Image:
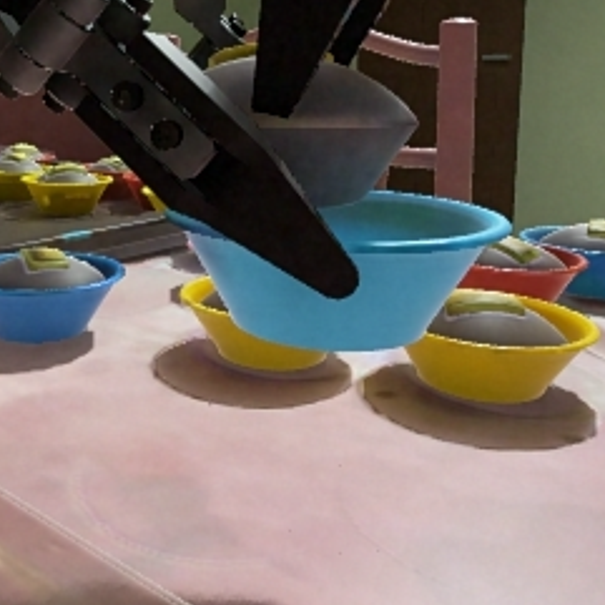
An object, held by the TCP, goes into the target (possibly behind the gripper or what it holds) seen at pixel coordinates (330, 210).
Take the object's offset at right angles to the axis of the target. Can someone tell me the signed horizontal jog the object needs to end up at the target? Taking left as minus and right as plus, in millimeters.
+13 mm
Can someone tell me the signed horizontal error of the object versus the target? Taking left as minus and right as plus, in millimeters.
-13 mm
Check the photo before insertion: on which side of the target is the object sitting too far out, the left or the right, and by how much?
The left, 13 mm
